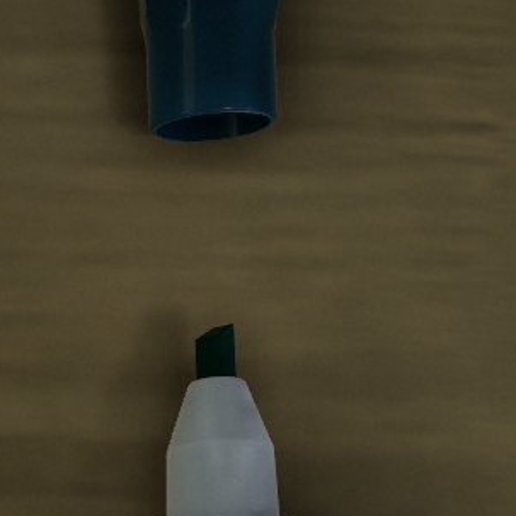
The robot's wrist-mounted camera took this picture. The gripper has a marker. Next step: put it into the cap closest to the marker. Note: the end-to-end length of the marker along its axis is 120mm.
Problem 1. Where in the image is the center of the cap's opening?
x=213, y=126
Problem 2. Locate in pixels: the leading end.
x=217, y=322
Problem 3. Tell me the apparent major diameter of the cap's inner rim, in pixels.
115 px
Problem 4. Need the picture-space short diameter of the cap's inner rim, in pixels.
26 px
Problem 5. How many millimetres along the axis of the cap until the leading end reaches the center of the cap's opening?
22.7 mm
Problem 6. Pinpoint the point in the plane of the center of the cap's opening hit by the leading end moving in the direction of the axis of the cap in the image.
x=209, y=124
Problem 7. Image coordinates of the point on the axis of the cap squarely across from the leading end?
x=220, y=324
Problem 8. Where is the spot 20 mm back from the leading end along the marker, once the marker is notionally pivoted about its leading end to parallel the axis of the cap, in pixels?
x=223, y=495
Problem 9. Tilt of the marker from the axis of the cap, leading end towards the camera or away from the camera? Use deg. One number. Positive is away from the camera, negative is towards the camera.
12
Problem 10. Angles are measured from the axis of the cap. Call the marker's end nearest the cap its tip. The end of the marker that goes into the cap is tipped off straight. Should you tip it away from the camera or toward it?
toward
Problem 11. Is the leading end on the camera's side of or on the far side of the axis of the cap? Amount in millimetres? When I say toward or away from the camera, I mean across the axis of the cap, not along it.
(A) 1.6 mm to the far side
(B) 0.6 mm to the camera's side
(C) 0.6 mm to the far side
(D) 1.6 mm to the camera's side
D
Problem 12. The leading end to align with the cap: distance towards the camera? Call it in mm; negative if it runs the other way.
-1.6
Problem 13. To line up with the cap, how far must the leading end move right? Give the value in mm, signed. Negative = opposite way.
0.3
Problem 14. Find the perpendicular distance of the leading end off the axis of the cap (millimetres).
1.6 mm
